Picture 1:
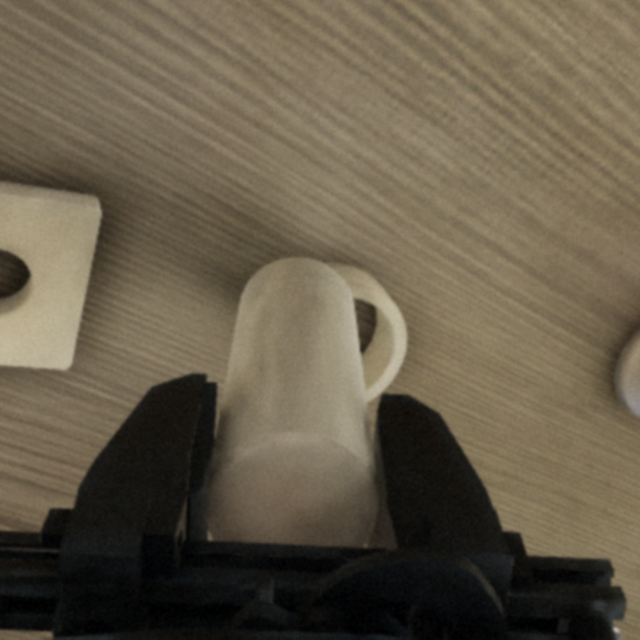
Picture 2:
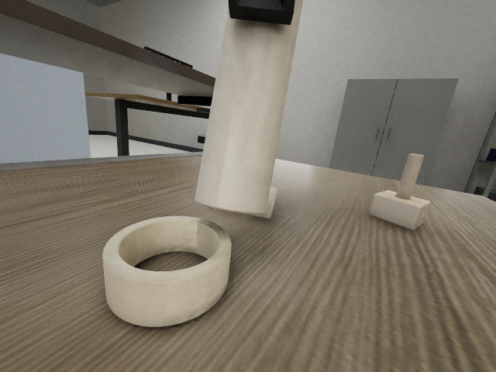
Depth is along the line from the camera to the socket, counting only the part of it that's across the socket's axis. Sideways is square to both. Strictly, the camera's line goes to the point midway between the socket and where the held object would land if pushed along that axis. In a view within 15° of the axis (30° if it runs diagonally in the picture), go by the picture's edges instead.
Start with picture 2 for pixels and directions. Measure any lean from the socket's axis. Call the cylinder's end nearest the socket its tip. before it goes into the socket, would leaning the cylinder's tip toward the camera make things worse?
yes

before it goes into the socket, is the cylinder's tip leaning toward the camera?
yes

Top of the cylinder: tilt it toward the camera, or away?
Toward

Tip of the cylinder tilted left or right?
Left

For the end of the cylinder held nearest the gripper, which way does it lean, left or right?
right

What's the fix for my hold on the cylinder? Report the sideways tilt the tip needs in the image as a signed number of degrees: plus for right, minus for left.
6°

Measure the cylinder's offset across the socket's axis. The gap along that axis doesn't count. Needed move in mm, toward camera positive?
11.5 mm

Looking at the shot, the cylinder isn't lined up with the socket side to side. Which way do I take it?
Left
